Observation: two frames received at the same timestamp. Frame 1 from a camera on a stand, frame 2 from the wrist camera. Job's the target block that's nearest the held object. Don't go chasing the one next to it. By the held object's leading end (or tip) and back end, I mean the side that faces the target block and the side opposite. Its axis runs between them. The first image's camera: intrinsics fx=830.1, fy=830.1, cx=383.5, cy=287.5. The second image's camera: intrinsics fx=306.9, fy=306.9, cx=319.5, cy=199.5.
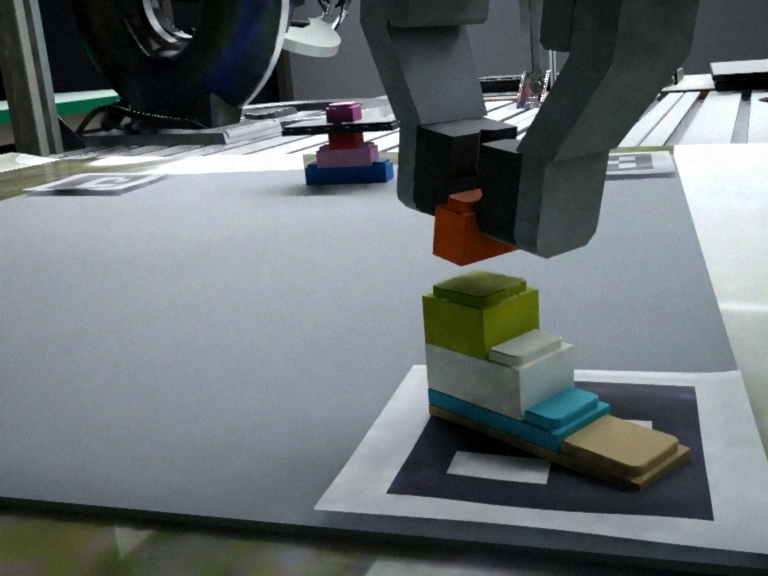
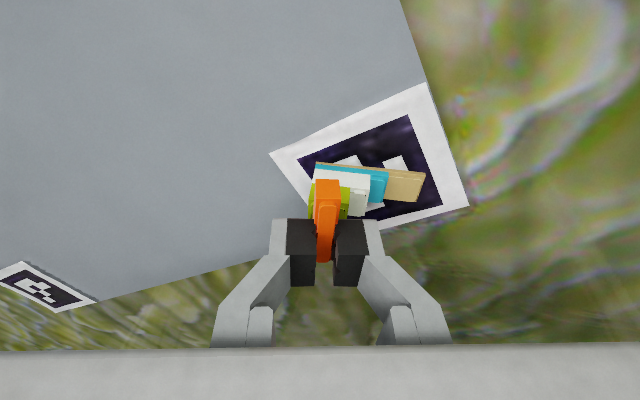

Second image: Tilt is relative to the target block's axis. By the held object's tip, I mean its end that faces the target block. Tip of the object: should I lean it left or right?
Right.
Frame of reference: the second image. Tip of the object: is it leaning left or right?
Left.
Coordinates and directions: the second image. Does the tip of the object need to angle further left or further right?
Further right
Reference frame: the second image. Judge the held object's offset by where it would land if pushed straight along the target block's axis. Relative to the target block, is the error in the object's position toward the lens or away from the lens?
Toward the lens
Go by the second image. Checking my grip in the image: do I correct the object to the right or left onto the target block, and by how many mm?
Right, 2 mm
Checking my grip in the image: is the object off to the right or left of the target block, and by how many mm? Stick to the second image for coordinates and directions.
Left, 2 mm
